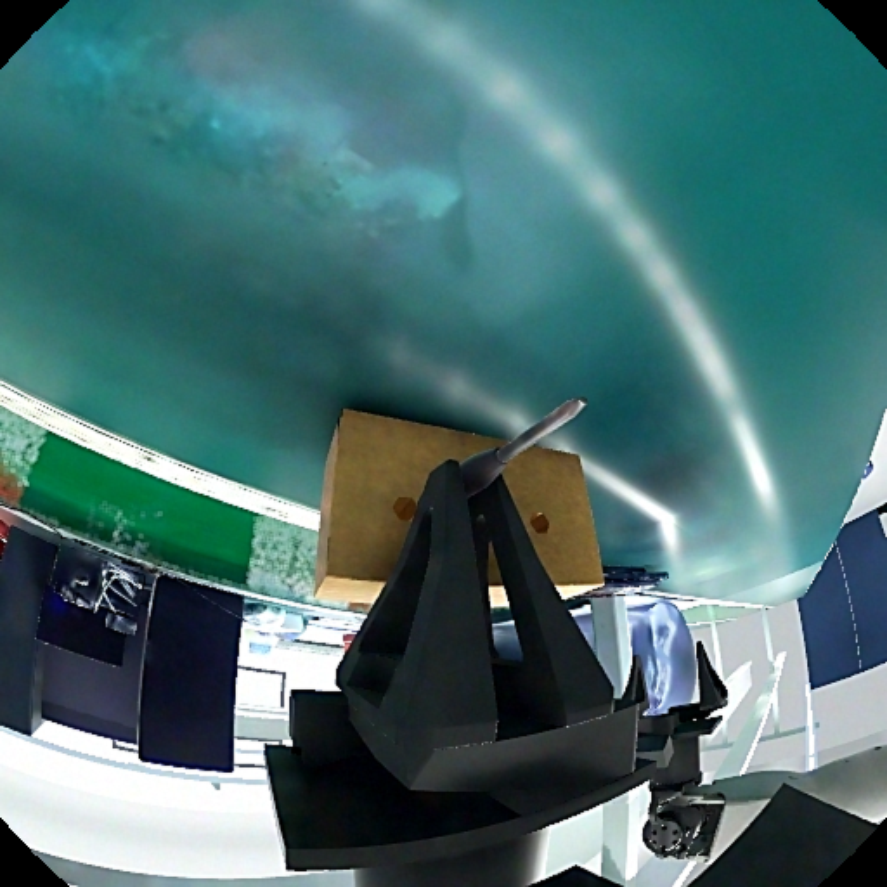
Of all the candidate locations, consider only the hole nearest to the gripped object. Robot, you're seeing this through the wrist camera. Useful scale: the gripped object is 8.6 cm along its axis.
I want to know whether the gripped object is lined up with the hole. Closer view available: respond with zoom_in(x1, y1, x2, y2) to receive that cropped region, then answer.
zoom_in(310, 430, 490, 610)
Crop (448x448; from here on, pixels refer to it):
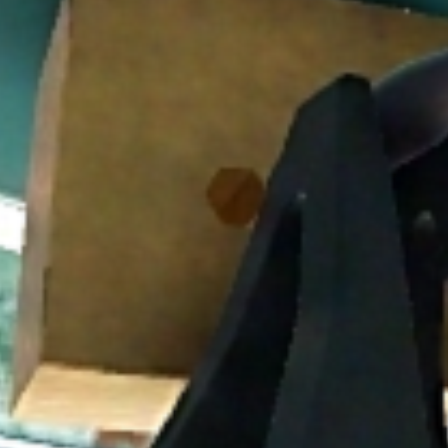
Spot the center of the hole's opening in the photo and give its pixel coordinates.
[238, 196]
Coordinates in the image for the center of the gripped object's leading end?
[292, 187]
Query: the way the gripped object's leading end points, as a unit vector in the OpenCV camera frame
[-0.41, 0.38, 0.83]
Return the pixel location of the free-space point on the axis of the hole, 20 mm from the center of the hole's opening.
[280, 145]
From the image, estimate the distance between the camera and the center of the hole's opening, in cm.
15.8 cm
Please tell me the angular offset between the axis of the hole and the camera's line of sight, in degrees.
28 deg
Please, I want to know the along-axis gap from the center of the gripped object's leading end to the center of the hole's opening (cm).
0.81 cm
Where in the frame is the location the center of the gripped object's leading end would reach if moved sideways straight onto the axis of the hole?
[254, 177]
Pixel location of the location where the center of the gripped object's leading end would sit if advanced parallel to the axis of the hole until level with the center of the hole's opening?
[274, 206]
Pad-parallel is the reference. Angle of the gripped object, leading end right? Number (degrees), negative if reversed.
2
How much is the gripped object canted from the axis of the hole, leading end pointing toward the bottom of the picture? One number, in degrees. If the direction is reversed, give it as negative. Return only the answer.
-7
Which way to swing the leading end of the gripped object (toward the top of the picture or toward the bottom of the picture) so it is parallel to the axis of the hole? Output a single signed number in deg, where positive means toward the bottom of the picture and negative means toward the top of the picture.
7
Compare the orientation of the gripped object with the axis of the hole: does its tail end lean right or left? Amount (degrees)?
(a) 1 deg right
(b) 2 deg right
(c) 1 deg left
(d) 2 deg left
b
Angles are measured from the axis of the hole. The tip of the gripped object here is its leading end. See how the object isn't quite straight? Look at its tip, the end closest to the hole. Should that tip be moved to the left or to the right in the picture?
Right
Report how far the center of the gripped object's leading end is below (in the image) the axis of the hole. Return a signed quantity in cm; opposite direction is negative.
0.06
